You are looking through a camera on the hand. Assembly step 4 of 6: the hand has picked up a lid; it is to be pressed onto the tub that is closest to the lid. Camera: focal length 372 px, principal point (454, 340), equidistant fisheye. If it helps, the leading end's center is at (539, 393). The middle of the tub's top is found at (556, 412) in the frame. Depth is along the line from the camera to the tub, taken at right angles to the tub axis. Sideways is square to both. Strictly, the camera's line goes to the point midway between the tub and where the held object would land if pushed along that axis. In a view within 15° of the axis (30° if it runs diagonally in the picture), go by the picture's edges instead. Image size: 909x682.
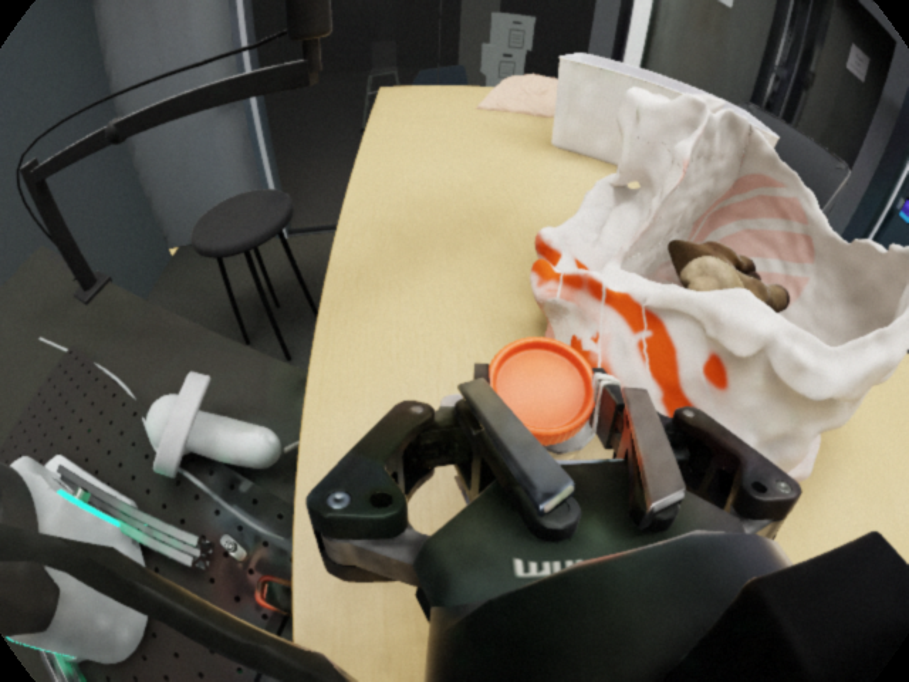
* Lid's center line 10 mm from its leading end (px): (543, 382)
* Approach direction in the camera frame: [-0.04, 0.65, 0.76]
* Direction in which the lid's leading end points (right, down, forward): [0.01, 0.59, 0.81]
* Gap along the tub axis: 17.4 mm
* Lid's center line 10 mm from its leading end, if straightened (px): (544, 380)
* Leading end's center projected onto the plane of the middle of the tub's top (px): (531, 411)
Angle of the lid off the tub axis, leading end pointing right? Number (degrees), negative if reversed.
0
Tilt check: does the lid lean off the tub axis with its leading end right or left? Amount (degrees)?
0 degrees
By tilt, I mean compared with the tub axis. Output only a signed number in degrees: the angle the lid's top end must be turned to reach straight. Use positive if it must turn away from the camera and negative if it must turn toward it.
5
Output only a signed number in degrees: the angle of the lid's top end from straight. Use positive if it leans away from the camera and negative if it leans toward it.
-5
